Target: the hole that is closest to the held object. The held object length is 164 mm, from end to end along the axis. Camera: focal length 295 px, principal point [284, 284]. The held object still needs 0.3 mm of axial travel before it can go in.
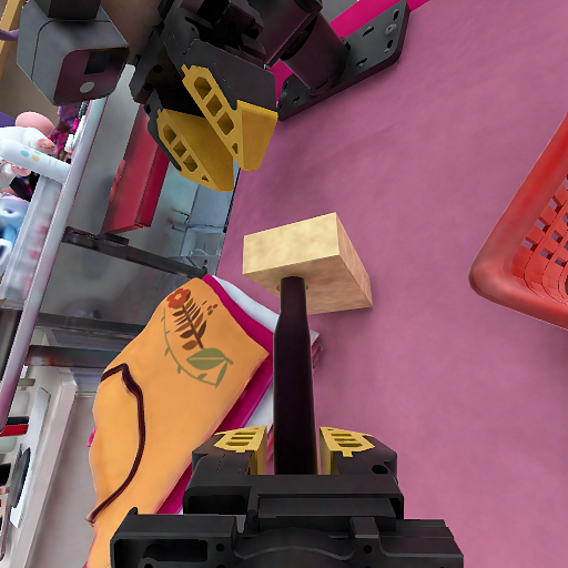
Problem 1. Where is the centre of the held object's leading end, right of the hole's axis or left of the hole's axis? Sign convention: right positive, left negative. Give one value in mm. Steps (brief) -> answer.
Leading end at [292, 280], hole at [292, 288]
Gap along the axis ≈ 0.3 mm
Pushed straight in, it lands at [292, 279]
Its miss has a component of 0.5 px right
Scale that way ≈ 1.41 px/mm
Offset = 0.5 / 1.41 = 0.4 mm
Answer: 0.4
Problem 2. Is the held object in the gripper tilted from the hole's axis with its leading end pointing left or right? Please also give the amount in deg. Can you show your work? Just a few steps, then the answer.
Leading end at [292, 280]
50 mm back along its center line: [292, 354]
If it were straight, that would be at [294, 354]
The difference has a component of 1.6 px left
At about 1.6 px/mm, that's 1.6 / 1.6 = 1.0 mm
Its back end leans asin(1.0 / 50) = 1° that way, so its leading end points right
Answer: right, 1 deg
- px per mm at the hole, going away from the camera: 0.5
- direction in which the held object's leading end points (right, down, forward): [0.01, -0.94, 0.35]
